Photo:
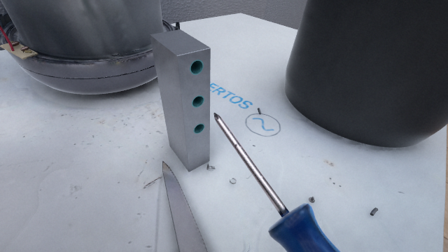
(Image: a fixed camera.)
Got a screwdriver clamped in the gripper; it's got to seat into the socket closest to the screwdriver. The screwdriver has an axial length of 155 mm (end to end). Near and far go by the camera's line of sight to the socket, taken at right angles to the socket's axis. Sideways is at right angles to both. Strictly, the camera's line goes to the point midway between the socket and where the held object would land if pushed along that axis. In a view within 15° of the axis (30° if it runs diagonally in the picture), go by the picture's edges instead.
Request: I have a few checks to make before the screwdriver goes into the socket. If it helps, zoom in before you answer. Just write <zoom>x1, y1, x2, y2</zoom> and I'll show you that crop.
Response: <zoom>150, 70, 250, 170</zoom>
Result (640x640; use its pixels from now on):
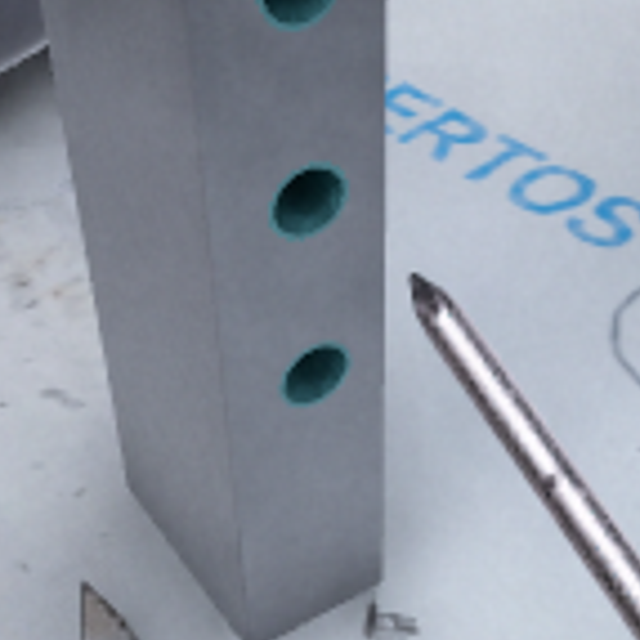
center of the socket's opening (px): [309, 202]
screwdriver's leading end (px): [412, 275]
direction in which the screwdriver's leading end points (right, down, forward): [-0.52, -0.73, 0.45]
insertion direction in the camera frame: [-0.60, -0.56, 0.58]
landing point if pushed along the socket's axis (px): [313, 185]

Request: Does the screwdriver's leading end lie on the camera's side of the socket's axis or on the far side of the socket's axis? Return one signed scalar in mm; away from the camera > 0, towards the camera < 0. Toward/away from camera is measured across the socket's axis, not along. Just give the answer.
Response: -1.3

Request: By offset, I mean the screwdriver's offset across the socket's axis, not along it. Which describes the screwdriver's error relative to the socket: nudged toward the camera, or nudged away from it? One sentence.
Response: It's nudged toward the camera.

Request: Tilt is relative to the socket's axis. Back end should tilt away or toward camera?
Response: toward

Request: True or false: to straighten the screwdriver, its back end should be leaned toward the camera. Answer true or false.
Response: true

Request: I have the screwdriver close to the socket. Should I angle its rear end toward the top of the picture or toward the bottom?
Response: Top

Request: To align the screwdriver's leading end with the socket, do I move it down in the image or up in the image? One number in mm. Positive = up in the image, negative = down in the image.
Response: -1.7
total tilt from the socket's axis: 13°
